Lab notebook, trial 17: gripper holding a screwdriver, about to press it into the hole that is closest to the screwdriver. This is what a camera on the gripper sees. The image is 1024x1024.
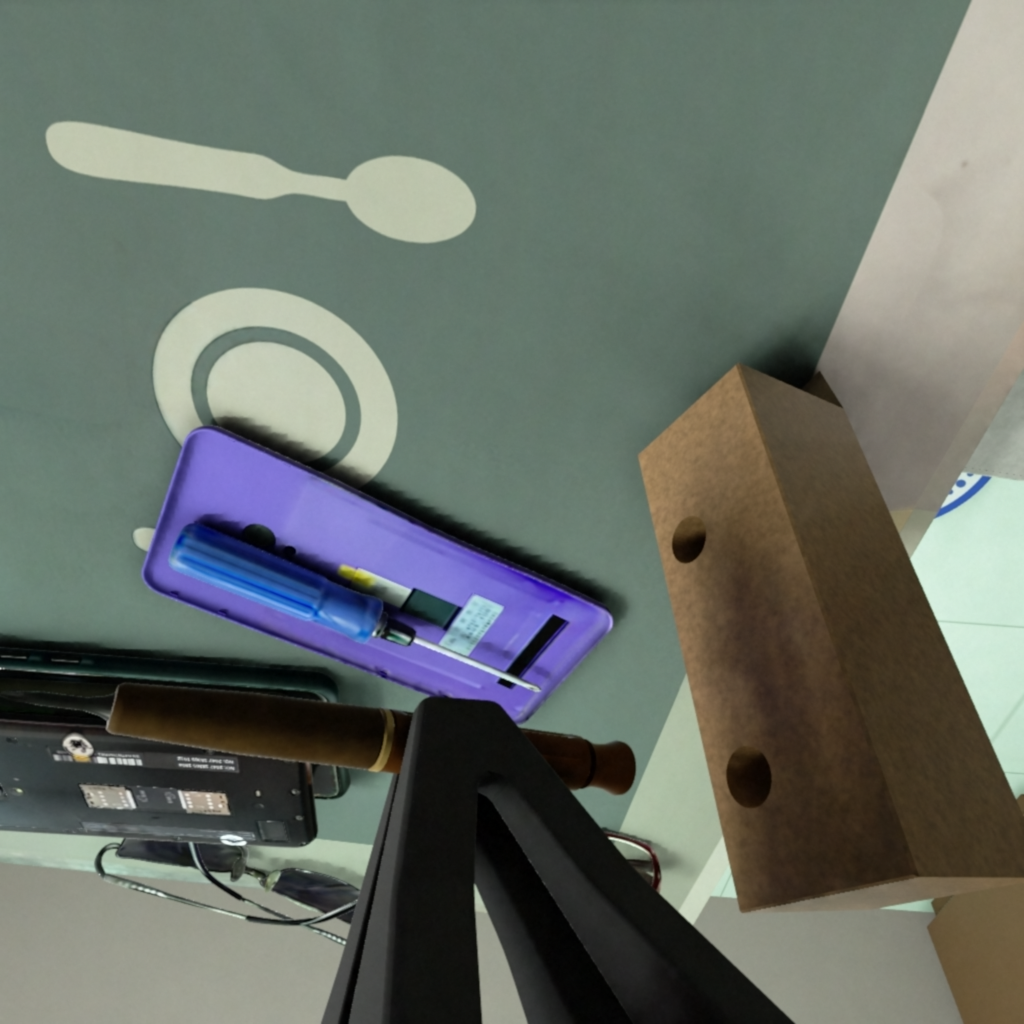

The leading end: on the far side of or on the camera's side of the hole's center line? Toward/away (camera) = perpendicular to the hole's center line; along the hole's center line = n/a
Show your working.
Leading end at [621, 768], hole at [748, 776]
Gap along the axis ≈ 22.5 mm
Pushed straight in, it lands at [711, 776]
Its miss has a component of 36.6 px away from the camera
Scale that way ≈ 3.89 px/mm
Offset = 36.6 / 3.89 = 9.4 mm
Answer: Far side
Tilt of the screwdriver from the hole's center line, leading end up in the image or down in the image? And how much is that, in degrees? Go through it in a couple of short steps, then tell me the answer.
Leading end at [621, 768]
50 mm back along its center line: [364, 737]
If it were straight, that would be at [362, 745]
The difference has a component of 8.6 px up in the image
At about 6.86 px/mm, that's 8.6 / 6.86 = 1.3 mm
Its back end leans asin(1.3 / 50) = 1° that way, so its leading end points down in the image
Answer: Down, 1°
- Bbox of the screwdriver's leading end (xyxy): [605, 741, 638, 796]
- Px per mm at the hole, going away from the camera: 4.1
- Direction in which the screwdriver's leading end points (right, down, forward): [0.86, 0.25, 0.45]
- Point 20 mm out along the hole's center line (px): [666, 769]
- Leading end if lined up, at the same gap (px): [655, 768]
